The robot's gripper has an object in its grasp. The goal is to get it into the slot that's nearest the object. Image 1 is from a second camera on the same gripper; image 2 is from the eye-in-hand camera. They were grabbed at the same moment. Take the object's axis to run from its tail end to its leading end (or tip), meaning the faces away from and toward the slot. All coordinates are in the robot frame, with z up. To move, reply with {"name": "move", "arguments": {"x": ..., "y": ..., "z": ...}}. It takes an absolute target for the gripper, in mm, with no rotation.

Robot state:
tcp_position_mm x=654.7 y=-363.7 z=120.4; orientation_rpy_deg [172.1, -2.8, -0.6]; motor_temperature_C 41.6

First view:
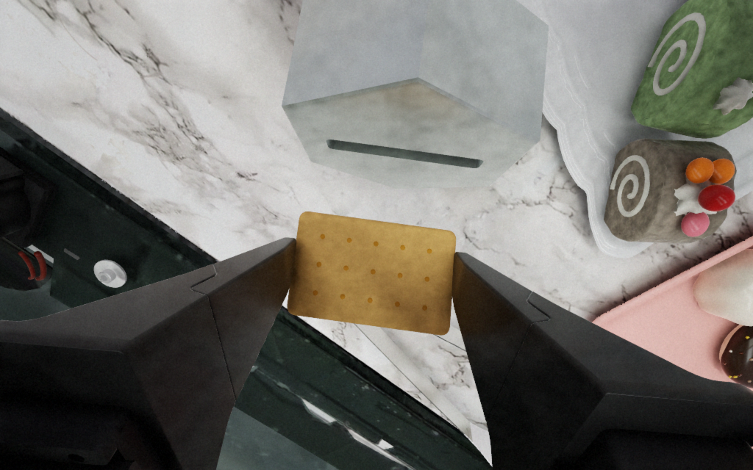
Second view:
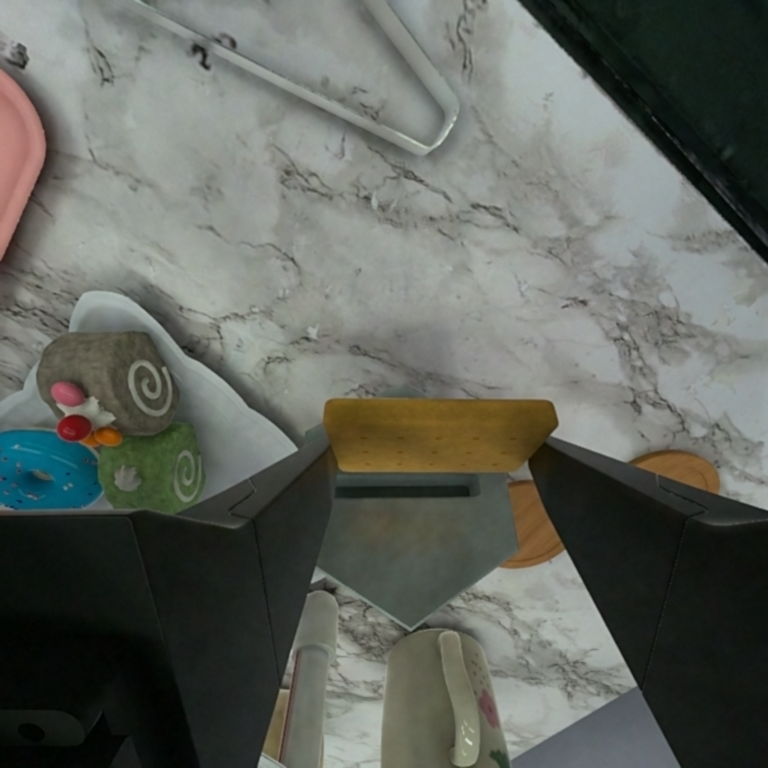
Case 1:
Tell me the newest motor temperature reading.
41.6 C
